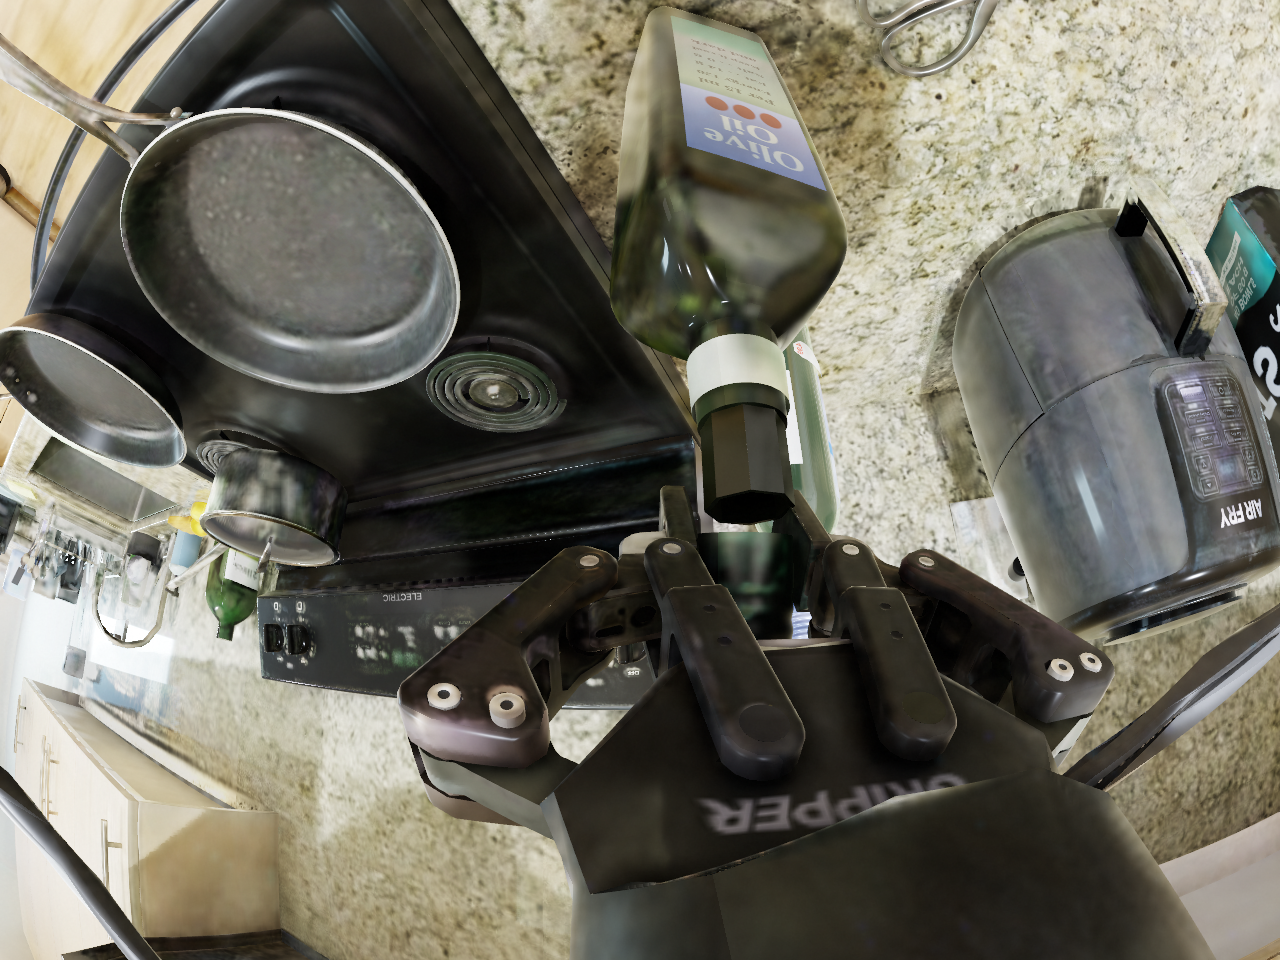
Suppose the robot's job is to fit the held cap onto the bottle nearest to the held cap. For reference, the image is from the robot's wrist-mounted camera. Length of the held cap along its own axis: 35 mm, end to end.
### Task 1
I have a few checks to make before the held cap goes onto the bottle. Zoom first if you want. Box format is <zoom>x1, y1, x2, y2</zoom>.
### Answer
<zoom>630, 460, 810, 640</zoom>
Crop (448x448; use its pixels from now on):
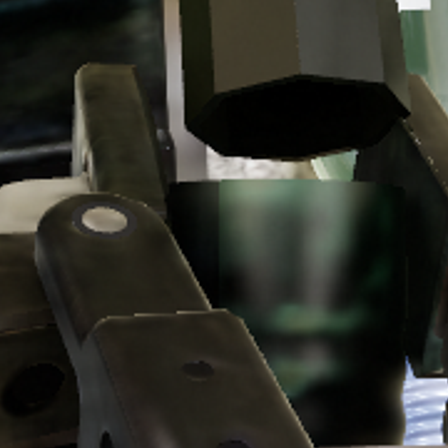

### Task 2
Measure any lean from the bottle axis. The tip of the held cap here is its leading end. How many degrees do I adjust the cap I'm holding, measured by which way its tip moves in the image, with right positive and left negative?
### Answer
-4°

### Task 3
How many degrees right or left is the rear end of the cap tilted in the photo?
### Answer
4° left.

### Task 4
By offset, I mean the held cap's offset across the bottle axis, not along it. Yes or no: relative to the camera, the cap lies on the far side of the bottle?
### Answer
Yes

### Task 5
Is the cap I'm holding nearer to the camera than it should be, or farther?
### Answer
It's farther than it should be.

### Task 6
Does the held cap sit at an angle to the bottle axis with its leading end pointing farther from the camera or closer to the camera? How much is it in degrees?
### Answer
closer, 14°

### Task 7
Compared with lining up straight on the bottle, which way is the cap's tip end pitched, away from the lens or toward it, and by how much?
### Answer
Toward the lens, 14°

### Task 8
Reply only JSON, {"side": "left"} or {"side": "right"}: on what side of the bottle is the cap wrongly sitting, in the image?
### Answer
{"side": "left"}

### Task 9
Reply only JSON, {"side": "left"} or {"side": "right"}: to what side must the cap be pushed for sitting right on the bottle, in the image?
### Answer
{"side": "right"}

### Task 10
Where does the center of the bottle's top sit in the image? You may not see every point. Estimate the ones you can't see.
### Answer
(297, 121)

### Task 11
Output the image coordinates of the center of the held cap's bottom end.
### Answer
(270, 192)

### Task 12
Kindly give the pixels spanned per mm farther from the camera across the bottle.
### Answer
3.4

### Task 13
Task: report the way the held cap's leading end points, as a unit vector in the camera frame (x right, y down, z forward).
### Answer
[0.03, -0.98, 0.20]

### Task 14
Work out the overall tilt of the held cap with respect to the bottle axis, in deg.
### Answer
15°
